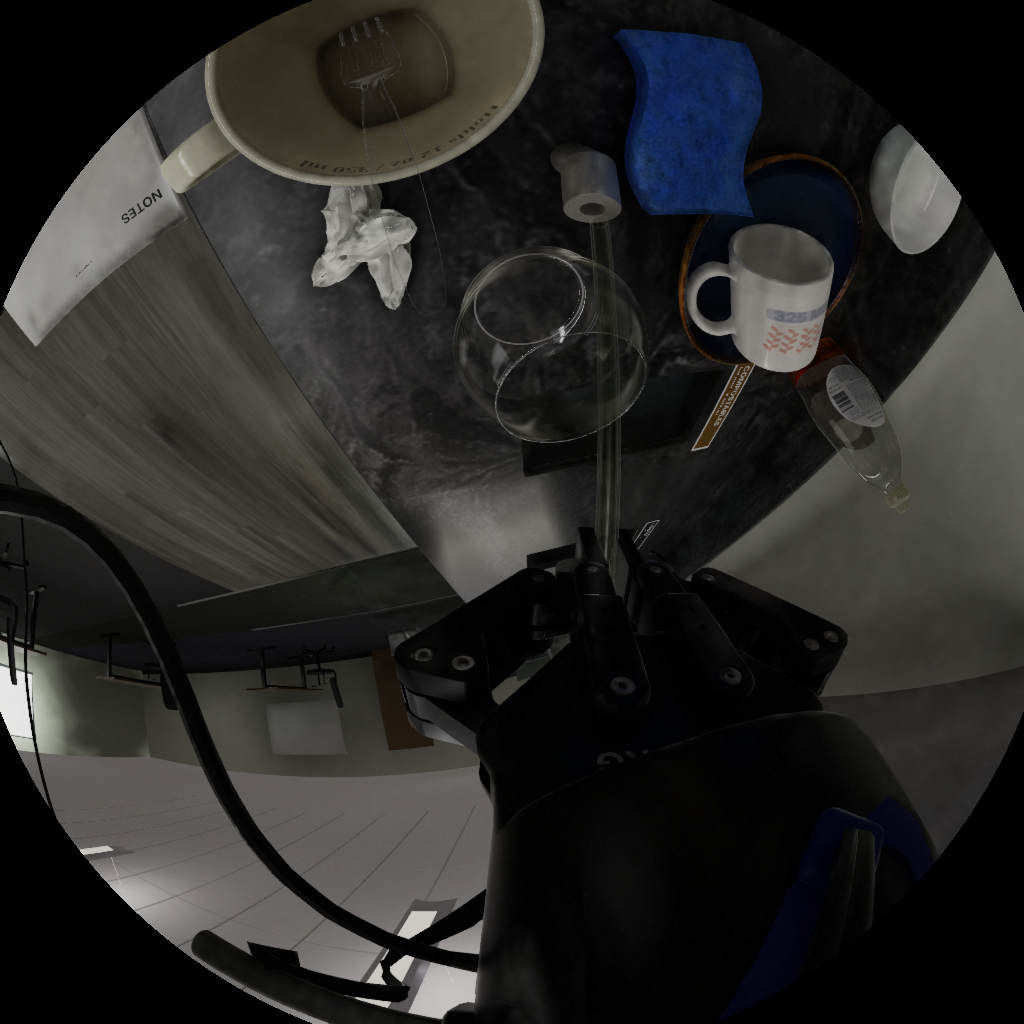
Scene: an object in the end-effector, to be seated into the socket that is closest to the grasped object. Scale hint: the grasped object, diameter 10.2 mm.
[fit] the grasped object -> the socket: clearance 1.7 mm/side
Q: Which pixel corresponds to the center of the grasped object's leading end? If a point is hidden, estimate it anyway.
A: (599,222)
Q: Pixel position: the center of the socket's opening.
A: (592,209)
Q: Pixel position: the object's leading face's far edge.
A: (599,228)
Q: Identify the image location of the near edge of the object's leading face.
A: (598,215)
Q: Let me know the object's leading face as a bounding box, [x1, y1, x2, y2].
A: [589, 215, 608, 228]
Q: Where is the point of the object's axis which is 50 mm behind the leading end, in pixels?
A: (605,296)
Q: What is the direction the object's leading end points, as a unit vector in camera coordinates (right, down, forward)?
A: [0.03, -1.00, -0.02]
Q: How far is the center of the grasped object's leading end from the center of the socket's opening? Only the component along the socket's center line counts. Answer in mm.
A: 7 mm
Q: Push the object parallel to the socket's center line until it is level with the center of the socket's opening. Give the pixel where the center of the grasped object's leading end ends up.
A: (598,211)
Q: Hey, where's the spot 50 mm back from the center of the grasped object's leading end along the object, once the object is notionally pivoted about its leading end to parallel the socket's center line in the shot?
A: (605,305)
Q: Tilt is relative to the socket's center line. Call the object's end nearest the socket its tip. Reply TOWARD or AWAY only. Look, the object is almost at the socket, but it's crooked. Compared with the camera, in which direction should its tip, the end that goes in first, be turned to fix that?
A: TOWARD
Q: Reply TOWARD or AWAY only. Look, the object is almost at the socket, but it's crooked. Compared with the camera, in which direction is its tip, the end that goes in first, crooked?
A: AWAY
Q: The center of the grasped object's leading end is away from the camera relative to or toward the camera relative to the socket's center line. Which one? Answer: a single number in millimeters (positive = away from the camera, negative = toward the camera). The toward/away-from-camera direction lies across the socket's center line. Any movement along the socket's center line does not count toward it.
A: 2
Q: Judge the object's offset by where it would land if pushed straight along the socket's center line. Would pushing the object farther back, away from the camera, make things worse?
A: Yes
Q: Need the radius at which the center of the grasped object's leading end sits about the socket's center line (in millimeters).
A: 4 mm
